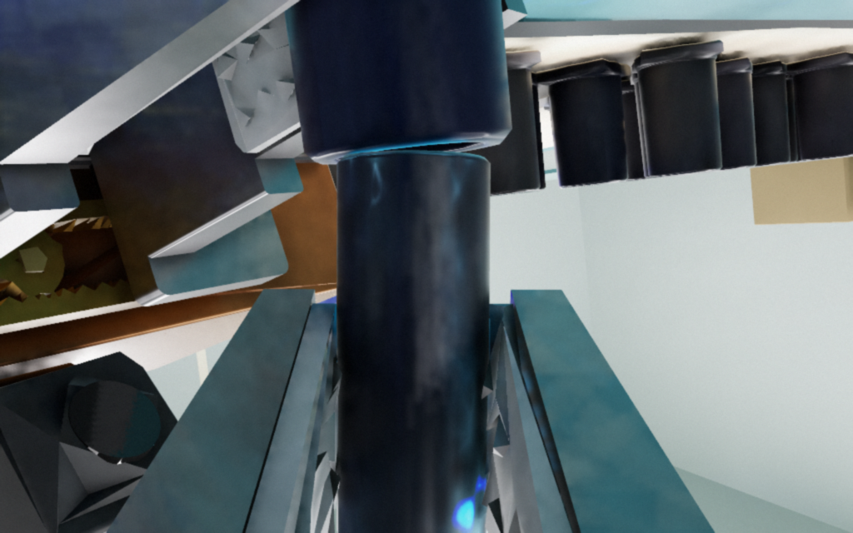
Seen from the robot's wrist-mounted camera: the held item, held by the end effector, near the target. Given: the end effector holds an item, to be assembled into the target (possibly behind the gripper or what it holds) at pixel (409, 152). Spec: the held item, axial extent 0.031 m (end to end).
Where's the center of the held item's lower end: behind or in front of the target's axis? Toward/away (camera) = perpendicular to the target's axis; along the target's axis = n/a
in front

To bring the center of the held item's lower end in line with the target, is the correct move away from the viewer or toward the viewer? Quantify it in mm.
8.6 mm away

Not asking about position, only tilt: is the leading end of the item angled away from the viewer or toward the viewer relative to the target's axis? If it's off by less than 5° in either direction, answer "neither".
neither

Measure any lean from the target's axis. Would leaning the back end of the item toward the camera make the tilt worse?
Yes
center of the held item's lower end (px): (413, 158)
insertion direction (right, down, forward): [-0.11, -0.99, -0.08]
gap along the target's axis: 1.1 mm
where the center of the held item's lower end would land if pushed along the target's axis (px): (412, 145)
